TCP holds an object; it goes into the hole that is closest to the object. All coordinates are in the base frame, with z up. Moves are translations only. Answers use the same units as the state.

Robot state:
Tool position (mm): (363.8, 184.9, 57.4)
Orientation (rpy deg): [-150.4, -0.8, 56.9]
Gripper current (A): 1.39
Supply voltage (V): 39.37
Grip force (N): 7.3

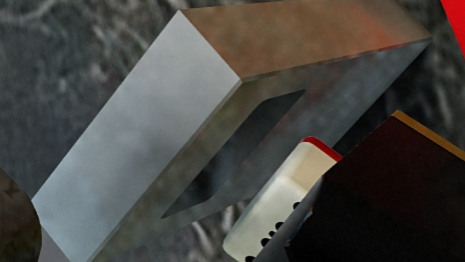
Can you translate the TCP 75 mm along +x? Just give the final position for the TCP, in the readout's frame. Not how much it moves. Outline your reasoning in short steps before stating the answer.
Now at (363.8, 184.9, 57.4)
Move by (75.0, 0.0, 0.0)
x: 363.8 + 75.0 = 438.8
y: 184.9 + 0.0 = 184.9
z: 57.4 + 0.0 = 57.4
Answer: (438.8, 184.9, 57.4)
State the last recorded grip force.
7.3 N
